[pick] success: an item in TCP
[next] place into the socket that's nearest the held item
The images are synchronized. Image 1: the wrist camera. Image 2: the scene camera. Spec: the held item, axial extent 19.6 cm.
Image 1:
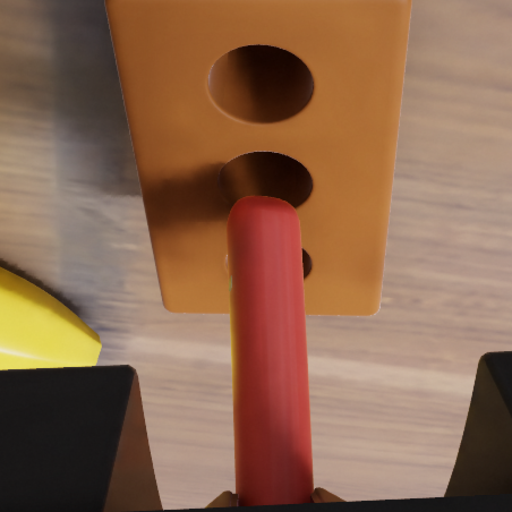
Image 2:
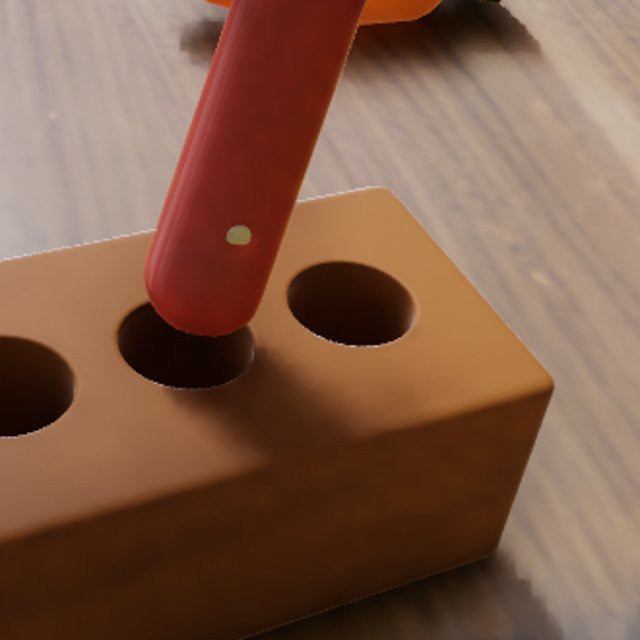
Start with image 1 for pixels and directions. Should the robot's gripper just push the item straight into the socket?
Not yet. Swing the item's rear end 15° toward the camera, pivoting on its leading end. Then slide it straight in.
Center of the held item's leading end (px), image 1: (262, 201)
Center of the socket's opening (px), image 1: (264, 184)
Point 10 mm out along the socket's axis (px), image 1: (263, 221)
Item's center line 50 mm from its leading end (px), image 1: (252, 458)
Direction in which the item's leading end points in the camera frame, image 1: [0.03, -0.84, 0.54]
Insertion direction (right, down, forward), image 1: [0.04, -0.67, 0.74]
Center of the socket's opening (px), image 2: (186, 341)
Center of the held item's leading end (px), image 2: (190, 318)
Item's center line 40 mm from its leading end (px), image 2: (285, 69)
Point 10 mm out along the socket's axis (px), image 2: (191, 288)
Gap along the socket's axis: 4.8 mm
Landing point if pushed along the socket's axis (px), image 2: (188, 343)
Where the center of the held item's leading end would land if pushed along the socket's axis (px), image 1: (262, 184)
